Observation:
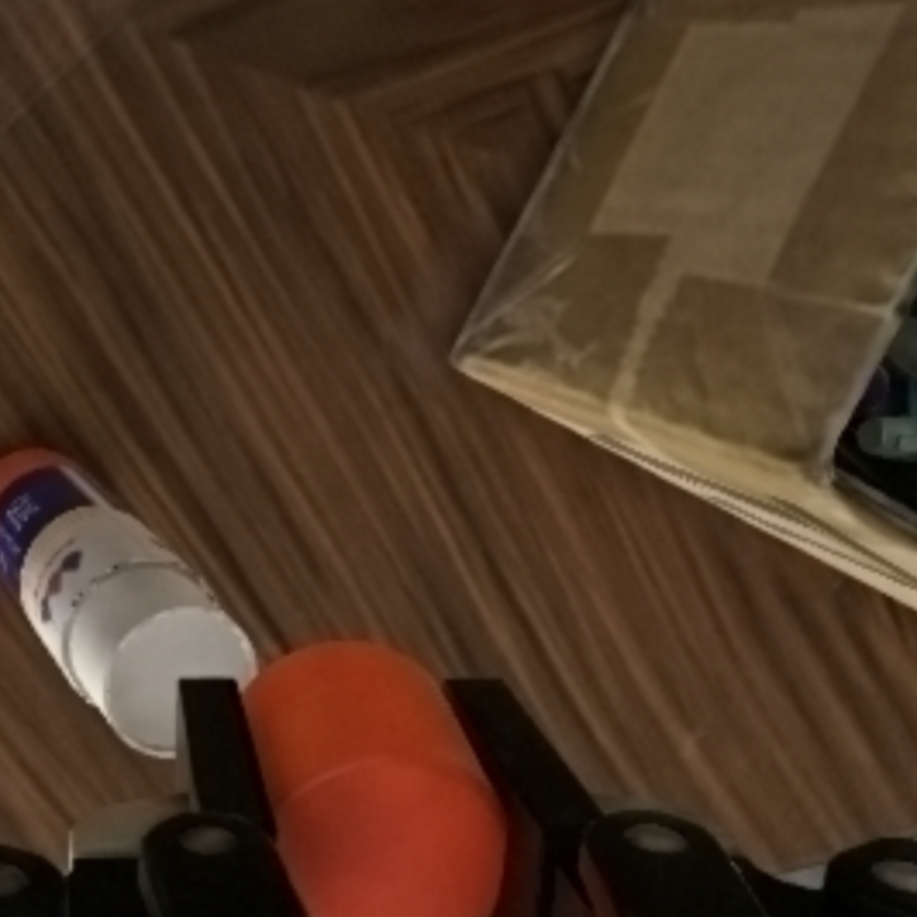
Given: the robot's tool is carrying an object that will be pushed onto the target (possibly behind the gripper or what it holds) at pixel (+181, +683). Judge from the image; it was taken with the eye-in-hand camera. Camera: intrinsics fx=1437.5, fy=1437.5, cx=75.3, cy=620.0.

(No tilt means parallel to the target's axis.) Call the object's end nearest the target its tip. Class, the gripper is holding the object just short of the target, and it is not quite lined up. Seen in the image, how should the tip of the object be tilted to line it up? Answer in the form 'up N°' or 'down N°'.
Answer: down 5.2°
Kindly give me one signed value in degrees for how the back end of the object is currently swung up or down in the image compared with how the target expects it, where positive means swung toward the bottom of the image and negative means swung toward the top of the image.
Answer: +5.2°
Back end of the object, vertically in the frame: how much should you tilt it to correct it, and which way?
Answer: 5.2°, up
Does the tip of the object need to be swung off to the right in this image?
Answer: No.
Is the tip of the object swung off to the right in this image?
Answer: Yes.
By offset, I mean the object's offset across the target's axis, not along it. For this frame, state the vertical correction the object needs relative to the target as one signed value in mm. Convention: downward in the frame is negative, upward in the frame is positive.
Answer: -10 mm
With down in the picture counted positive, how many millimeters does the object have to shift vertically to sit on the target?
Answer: 10 mm
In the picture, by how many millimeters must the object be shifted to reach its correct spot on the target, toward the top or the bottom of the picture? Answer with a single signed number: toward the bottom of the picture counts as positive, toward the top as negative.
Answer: +10 mm
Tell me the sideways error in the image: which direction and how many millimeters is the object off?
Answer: Right, 4 mm
